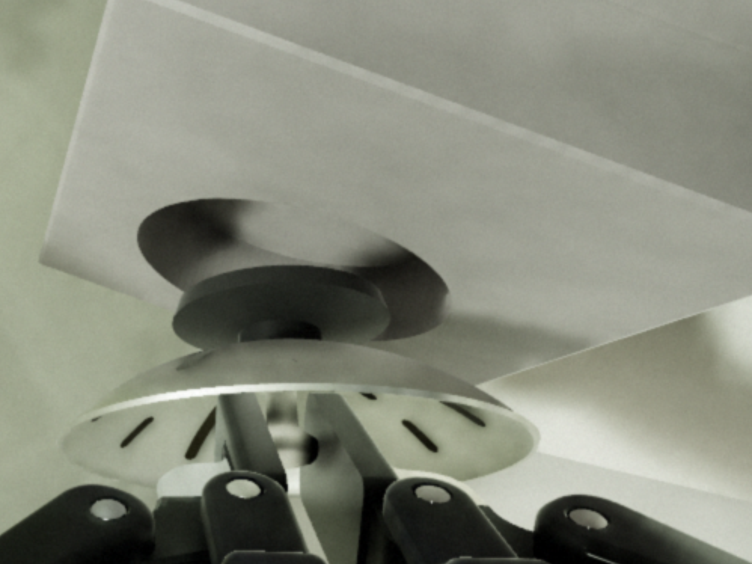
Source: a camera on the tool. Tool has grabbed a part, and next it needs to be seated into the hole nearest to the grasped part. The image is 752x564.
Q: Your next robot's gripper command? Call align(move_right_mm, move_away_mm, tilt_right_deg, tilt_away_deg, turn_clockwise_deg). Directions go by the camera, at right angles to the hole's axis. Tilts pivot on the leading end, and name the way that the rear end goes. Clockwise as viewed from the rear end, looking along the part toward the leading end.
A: align(0.1, 1.0, -16, 2, 0)

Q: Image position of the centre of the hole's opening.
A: (285, 278)

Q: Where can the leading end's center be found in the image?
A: (277, 307)

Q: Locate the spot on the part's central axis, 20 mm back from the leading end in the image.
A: (283, 405)

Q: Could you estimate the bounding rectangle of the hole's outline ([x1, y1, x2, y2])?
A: [136, 198, 452, 341]

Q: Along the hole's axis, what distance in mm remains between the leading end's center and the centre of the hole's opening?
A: 7 mm

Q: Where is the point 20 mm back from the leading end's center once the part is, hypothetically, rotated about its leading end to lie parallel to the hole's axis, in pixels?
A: (253, 402)

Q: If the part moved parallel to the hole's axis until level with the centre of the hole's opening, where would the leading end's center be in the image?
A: (285, 276)

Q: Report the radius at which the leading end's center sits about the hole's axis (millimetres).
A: 1
